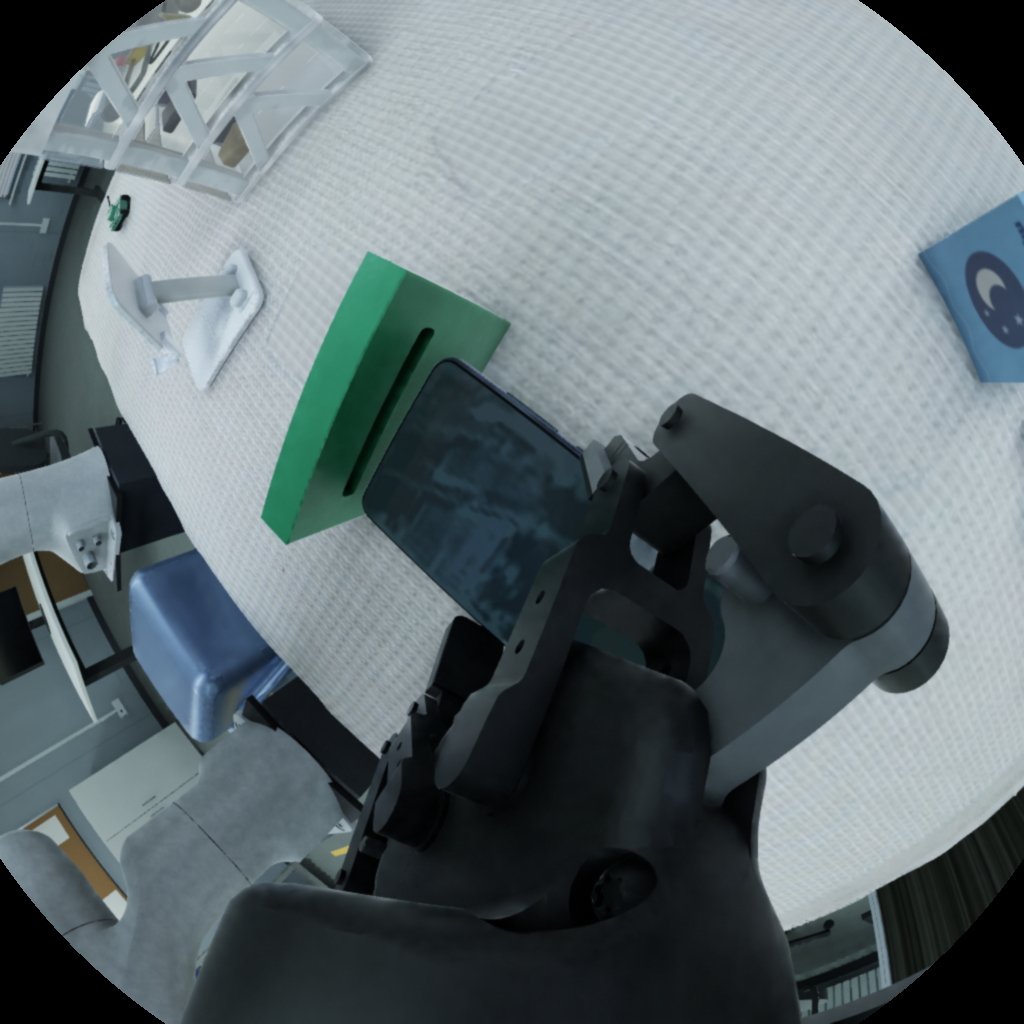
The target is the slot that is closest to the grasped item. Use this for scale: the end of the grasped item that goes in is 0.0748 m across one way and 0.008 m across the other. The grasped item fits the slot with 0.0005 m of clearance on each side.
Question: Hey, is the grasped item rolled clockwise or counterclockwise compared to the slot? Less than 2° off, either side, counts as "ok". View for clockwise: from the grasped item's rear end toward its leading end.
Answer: ok
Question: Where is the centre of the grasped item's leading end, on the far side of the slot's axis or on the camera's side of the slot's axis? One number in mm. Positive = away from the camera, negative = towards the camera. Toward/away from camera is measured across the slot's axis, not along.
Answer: 6.9
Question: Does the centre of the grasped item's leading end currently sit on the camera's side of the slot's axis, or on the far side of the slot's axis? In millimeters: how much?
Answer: far side, 6.9 mm
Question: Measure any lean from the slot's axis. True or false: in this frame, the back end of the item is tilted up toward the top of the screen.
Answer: False
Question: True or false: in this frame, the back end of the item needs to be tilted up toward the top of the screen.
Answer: True
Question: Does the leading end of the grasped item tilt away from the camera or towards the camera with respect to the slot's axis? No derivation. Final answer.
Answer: away
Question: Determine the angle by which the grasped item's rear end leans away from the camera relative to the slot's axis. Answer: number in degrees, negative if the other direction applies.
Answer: -2
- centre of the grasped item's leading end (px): x=398, y=432
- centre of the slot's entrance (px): x=383, y=417
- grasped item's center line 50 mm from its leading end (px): x=493, y=515
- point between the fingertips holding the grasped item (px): x=538, y=556
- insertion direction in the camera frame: [-0.79, -0.60, 0.14]
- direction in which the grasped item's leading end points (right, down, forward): [-0.75, -0.64, 0.18]
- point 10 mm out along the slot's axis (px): x=401, y=431
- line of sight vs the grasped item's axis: 61°
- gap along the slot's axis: 5.6 mm
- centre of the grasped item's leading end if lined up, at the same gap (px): x=393, y=425
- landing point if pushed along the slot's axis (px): x=388, y=424
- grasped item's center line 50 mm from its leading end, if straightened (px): x=499, y=509
